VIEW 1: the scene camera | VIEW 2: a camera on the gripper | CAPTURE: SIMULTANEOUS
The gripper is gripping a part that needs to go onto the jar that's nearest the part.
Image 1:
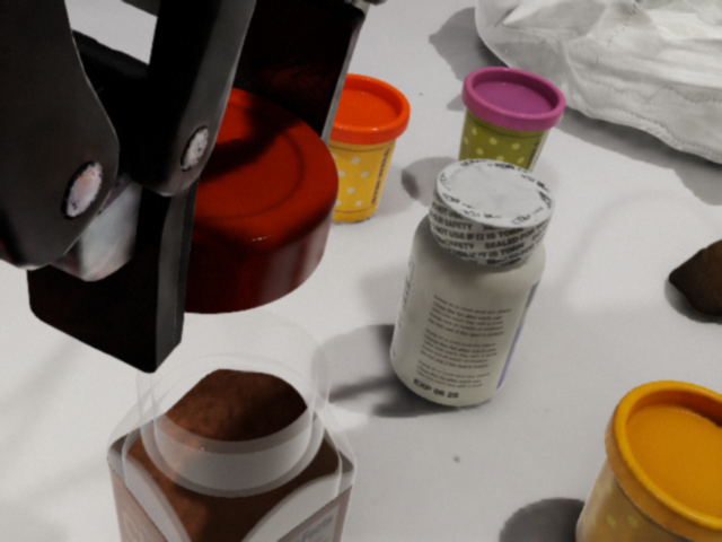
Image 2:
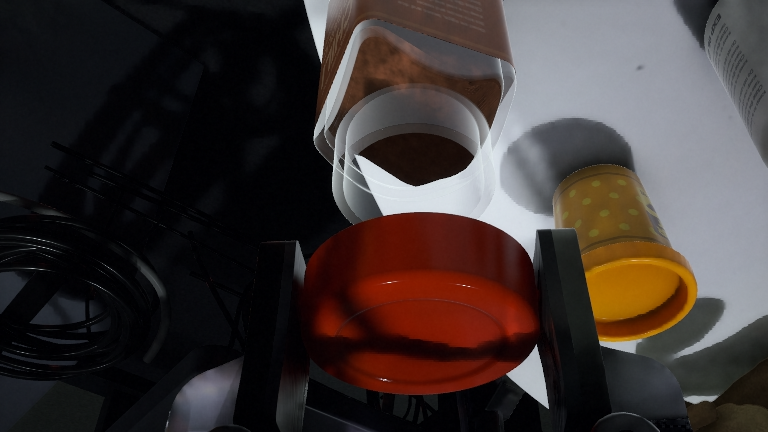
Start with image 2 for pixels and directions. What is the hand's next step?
Tilt the part's rear end 7° towards the camera, pivoting on its leading end. Move the part 8 mm away from the camera. Then slide it straight on.
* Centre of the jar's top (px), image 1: (235, 371)
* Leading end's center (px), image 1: (199, 217)
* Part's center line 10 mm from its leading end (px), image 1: (204, 171)
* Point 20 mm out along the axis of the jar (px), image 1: (237, 299)
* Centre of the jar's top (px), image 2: (413, 188)
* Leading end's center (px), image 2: (418, 281)
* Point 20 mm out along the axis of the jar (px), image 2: (415, 251)
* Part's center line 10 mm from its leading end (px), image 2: (420, 326)
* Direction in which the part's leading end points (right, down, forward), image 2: [0.00, -0.79, 0.62]
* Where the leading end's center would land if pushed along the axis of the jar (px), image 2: (414, 162)
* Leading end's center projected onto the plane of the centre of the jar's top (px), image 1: (201, 355)
